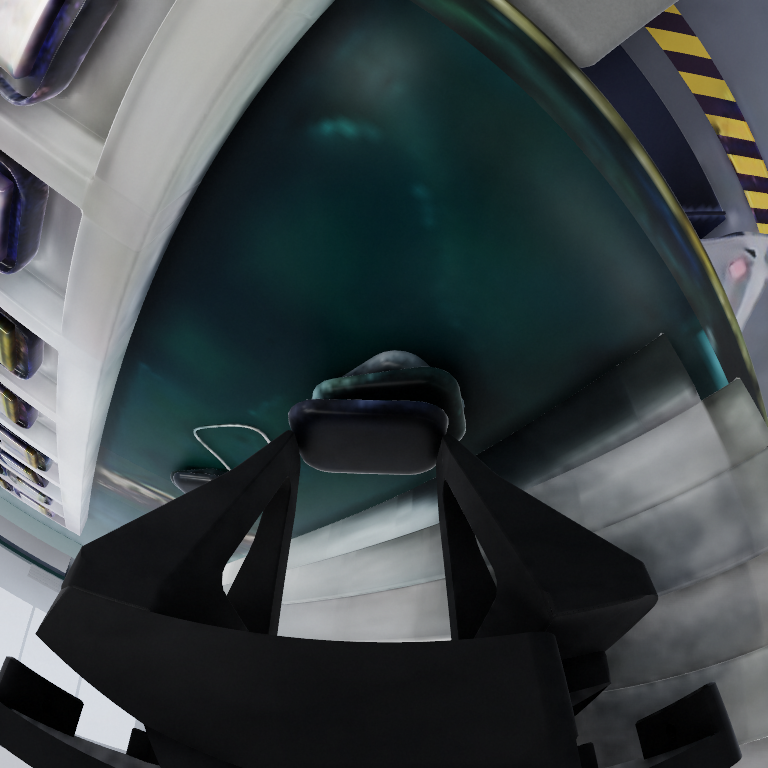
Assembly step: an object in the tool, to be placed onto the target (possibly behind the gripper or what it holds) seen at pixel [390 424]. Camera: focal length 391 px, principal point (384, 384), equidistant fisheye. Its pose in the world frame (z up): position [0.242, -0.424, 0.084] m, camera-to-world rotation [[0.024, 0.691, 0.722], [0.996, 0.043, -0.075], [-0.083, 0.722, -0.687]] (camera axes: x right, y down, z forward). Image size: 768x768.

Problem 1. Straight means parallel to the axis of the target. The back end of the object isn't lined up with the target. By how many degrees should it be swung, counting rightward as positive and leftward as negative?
-3.4°

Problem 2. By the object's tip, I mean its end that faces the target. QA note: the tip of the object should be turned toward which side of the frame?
Right

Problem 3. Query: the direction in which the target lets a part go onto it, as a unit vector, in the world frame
[0.00, 0.00, -1.00]

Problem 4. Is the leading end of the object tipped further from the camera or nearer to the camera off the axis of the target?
Nearer

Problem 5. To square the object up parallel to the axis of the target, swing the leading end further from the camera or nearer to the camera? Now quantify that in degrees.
3.1° further

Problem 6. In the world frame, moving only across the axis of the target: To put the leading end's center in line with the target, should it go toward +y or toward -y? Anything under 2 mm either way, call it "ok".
+y

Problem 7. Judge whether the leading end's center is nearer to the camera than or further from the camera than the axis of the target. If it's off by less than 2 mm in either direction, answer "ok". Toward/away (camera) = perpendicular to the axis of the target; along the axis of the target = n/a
ok

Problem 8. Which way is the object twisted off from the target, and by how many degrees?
Clockwise, 15.2°

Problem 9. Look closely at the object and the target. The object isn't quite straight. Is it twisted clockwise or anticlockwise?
clockwise

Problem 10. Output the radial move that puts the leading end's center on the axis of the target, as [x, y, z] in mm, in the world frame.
[0.8, 6.1, 0.0]

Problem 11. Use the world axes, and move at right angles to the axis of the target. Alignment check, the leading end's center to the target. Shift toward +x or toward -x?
+x

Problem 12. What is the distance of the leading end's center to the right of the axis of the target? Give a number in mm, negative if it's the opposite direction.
-6

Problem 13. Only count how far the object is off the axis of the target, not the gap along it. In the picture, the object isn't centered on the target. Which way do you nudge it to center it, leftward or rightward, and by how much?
Rightward, 6 mm

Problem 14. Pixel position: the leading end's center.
(368, 438)

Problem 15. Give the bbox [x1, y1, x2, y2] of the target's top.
[306, 377, 463, 459]

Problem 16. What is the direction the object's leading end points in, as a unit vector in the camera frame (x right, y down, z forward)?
[0.03, -0.76, 0.65]

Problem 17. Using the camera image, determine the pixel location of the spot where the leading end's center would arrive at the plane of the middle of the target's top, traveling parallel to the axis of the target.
(370, 422)
